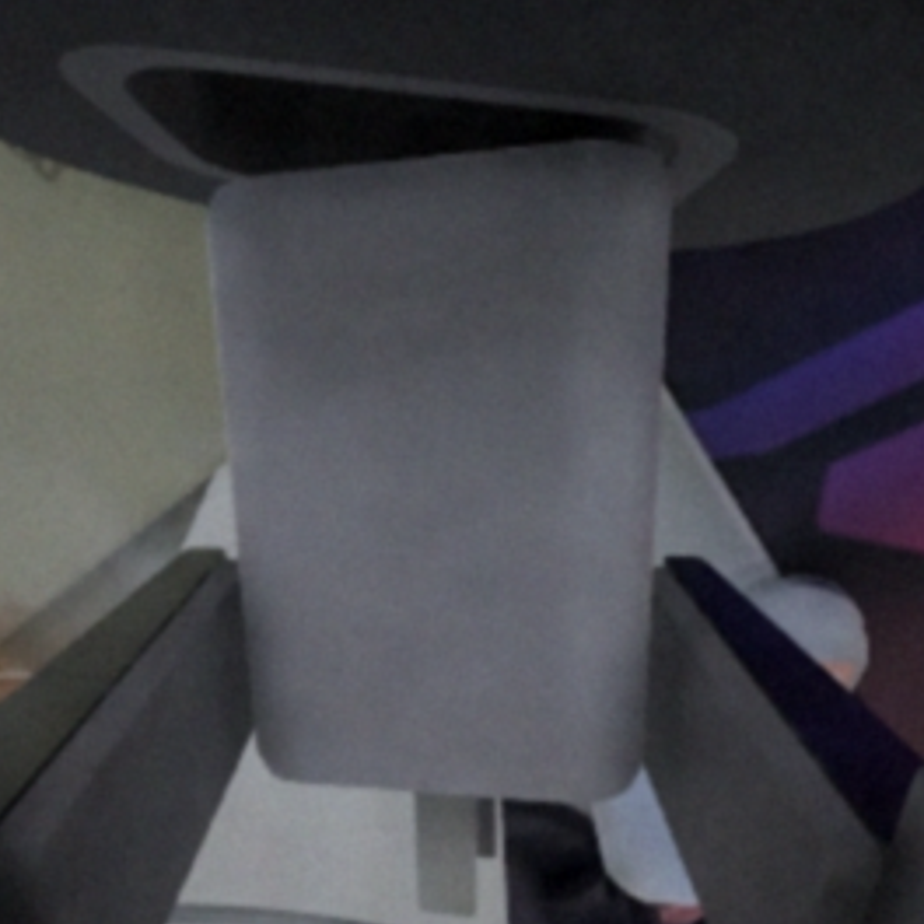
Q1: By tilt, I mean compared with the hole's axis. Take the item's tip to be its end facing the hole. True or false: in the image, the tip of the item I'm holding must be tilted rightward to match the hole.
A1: True
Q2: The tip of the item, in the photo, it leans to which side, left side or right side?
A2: left
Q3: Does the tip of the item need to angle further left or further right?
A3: Further right
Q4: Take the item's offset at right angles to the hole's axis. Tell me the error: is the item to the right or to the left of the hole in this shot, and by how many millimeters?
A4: To the right, 3.3 millimeters
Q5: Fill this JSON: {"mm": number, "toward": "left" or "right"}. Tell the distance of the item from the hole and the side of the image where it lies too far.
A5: {"mm": 3.3, "toward": "right"}
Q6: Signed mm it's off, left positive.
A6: -3.3 mm
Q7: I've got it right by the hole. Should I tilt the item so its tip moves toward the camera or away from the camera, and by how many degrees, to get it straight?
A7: Tip toward the camera, 5°
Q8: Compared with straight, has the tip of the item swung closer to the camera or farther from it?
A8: farther
